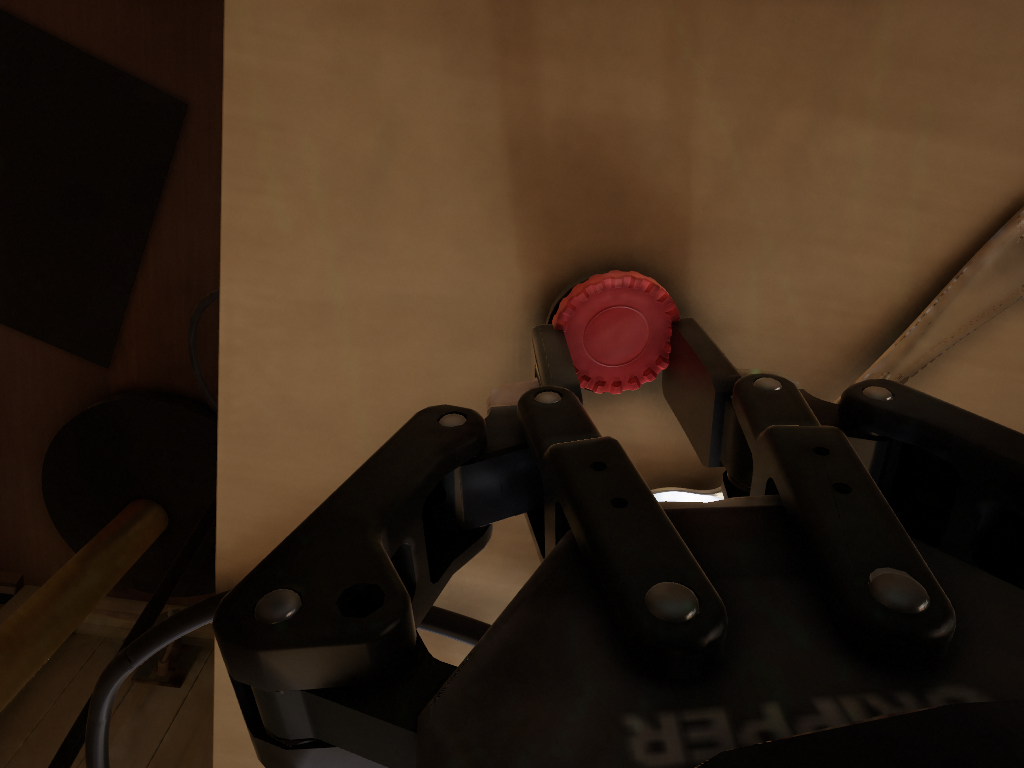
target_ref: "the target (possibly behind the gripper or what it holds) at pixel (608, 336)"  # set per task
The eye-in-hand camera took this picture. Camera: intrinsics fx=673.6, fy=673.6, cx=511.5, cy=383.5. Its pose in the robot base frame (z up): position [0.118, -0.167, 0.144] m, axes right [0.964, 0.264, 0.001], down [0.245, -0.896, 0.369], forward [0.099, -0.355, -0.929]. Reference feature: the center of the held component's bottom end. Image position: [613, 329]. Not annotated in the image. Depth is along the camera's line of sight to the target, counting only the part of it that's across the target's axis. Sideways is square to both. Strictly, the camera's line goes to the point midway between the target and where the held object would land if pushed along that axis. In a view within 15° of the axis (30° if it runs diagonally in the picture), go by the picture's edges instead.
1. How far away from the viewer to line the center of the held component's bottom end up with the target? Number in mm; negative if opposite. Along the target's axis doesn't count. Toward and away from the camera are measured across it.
2.3
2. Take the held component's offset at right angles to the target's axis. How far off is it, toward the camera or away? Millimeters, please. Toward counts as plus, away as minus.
+2.3 mm
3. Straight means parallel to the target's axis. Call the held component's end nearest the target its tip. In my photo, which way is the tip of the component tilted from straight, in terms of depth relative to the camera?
Toward the camera
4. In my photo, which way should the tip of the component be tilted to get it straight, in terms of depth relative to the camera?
Away from the camera
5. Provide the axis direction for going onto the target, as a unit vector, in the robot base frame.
[0.00, 0.00, -1.00]
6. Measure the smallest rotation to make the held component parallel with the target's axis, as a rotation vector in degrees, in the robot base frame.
[-6, -6, 0]
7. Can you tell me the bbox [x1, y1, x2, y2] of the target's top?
[546, 275, 670, 394]
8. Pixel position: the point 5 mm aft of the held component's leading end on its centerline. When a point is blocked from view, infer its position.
[617, 338]
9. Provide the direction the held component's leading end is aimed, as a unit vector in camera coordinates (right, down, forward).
[-0.08, -0.49, 0.87]
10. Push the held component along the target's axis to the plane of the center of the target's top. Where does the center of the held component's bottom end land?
[611, 325]
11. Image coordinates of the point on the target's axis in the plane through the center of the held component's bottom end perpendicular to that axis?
[610, 340]
